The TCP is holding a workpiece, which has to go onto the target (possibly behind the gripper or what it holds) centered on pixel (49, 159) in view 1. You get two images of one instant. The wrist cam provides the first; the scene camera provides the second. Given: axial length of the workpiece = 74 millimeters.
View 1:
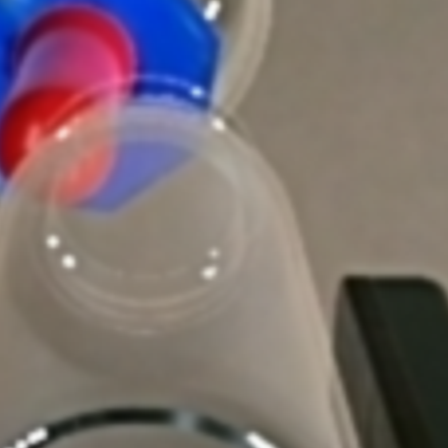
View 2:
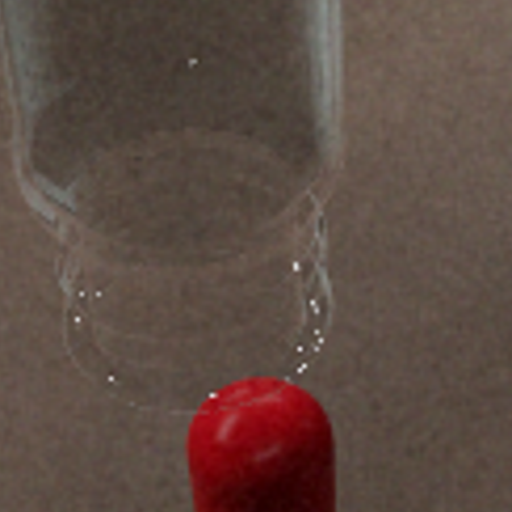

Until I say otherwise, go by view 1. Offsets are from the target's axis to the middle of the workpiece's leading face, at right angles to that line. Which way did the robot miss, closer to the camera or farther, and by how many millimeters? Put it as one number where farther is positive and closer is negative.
+1.2 mm

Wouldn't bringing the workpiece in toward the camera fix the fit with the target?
Yes

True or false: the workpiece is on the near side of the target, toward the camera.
False

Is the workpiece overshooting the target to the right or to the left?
right
